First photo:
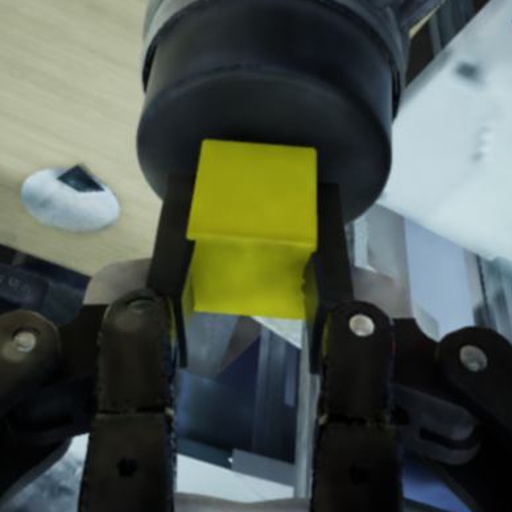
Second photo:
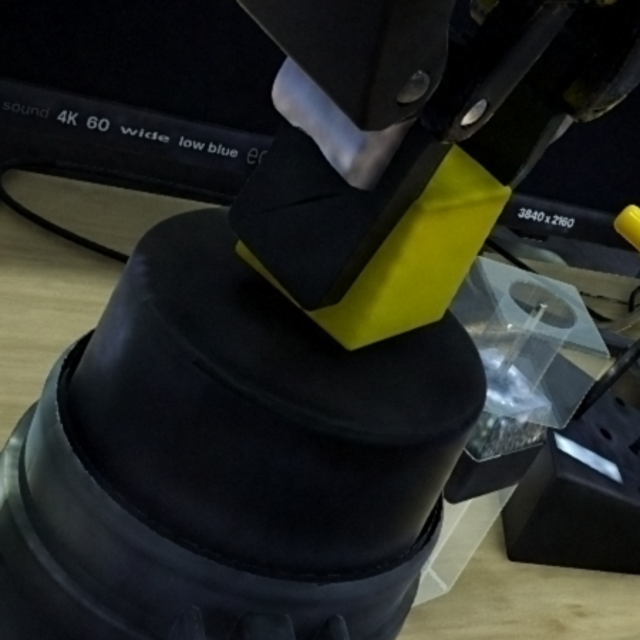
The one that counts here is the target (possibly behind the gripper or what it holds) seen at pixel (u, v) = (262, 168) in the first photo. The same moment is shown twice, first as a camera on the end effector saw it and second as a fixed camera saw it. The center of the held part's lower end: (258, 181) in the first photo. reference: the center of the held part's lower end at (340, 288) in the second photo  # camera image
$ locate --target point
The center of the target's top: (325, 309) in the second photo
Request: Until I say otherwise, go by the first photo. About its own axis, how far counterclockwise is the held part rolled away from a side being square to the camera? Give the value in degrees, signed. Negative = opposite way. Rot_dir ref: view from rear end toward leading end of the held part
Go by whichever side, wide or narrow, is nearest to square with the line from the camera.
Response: 3
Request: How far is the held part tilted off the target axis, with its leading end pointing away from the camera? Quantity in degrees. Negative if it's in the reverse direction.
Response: 1
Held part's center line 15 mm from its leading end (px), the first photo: (253, 230)
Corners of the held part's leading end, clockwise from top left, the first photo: (202, 137), (317, 144), (309, 222), (206, 215)
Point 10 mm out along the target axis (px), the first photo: (258, 199)
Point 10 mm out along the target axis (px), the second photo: (348, 262)
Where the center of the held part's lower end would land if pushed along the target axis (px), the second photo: (328, 310)
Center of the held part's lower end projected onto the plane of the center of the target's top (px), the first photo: (260, 166)
